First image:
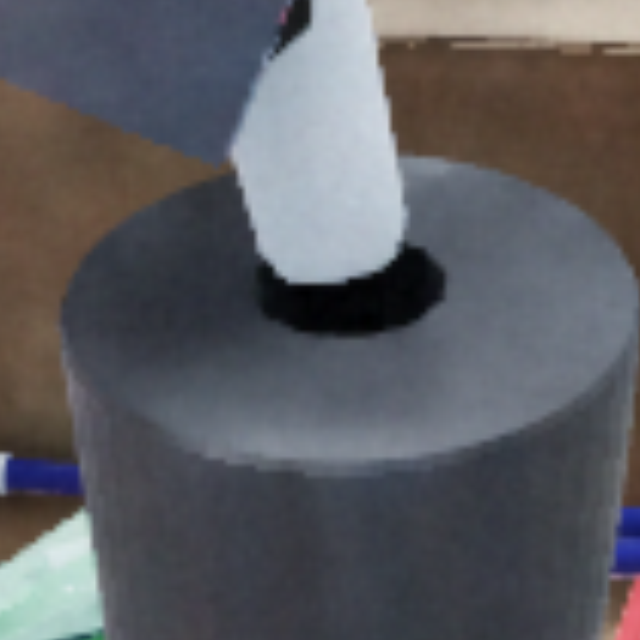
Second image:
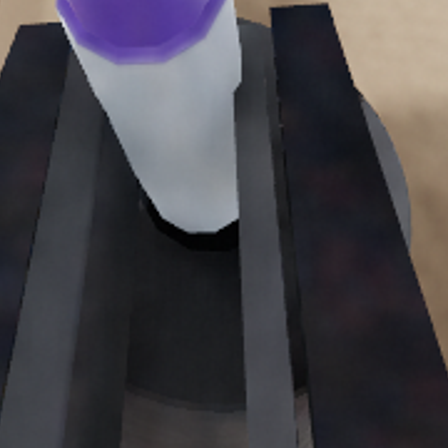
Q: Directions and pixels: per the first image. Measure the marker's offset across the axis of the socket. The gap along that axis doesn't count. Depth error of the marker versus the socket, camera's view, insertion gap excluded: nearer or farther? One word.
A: farther
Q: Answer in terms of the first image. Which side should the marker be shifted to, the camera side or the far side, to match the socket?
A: The camera side, 0.6 mm.
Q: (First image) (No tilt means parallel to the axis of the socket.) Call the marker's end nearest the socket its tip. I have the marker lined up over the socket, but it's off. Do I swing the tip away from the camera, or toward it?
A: Away from the camera.
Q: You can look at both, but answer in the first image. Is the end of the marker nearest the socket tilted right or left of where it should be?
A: right
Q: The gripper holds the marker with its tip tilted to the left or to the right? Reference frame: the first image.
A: The tip is tilted to the right.
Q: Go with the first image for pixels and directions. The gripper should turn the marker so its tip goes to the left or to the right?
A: So the tip goes to the left.
